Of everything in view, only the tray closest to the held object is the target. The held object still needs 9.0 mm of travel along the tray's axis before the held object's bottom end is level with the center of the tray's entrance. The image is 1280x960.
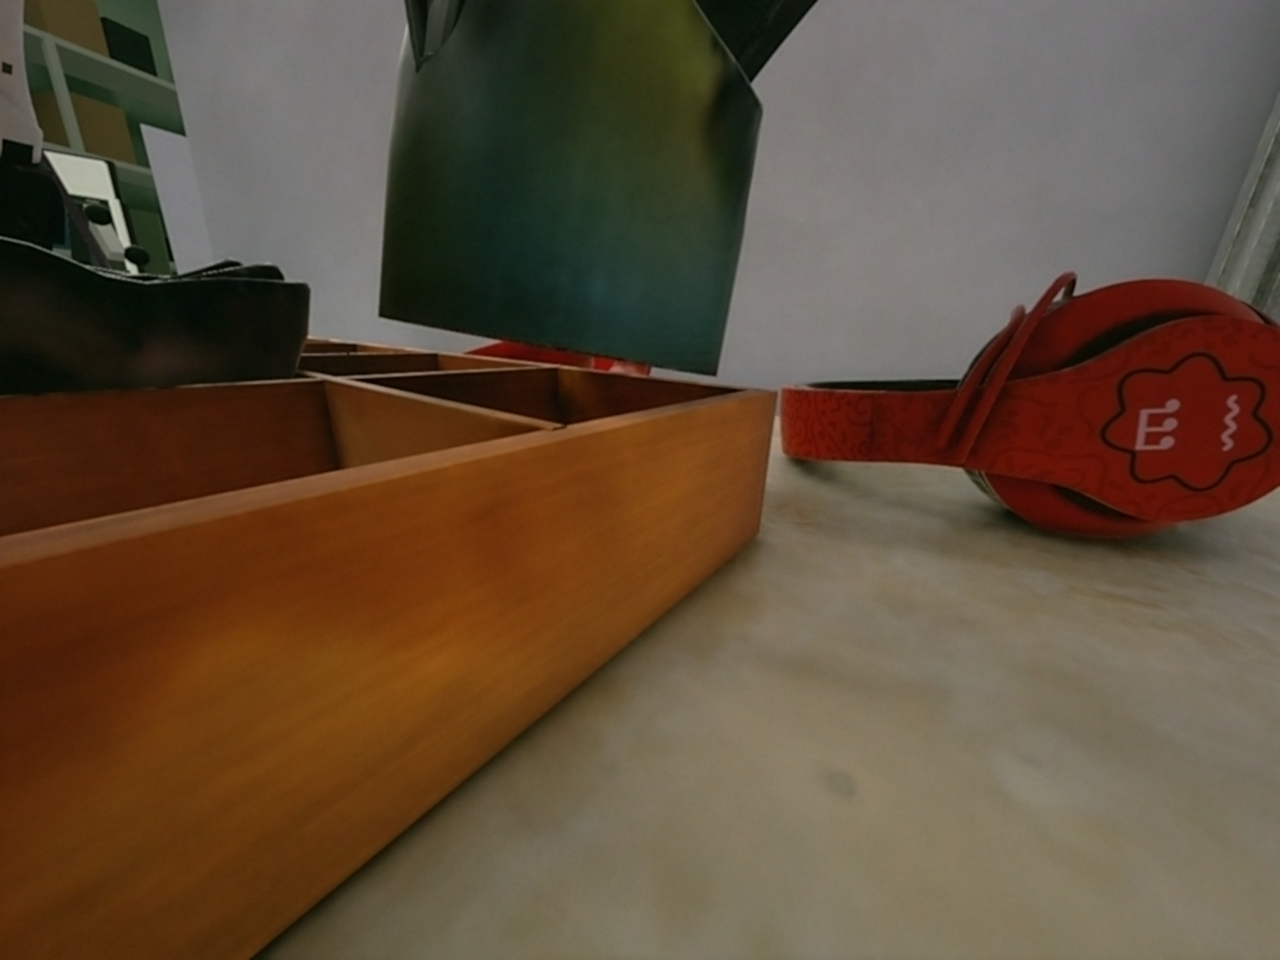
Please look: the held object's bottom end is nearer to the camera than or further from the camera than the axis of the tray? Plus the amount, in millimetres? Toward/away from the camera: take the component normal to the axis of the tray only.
Unclear from this view: somewhere between 5.0 mm nearer and 5.0 mm further. A closer look or another angle would help.

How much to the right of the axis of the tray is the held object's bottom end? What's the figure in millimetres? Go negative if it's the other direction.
+0.4

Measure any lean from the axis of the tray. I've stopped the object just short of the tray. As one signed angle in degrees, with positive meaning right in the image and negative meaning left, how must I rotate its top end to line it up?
-8°

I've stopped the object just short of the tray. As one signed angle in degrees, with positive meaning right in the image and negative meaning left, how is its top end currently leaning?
8°

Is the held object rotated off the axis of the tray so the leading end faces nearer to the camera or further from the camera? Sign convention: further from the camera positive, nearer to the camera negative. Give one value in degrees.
-5

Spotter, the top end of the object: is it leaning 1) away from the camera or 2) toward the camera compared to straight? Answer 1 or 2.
1

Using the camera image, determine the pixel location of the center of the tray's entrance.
[558, 385]

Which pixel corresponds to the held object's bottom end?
[559, 352]

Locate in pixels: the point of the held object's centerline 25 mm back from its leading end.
[571, 257]

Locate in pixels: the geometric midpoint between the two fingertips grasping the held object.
[593, 143]

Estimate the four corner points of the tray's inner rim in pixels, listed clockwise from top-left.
[338, 379], [558, 367], [749, 390], [558, 427]

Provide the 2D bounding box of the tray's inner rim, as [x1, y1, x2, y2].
[338, 367, 749, 427]

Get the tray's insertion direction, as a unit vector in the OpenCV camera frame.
[-0.05, 0.95, 0.31]

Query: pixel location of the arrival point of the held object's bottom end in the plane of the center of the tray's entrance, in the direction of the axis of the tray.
[559, 384]

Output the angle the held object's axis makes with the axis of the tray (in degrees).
9
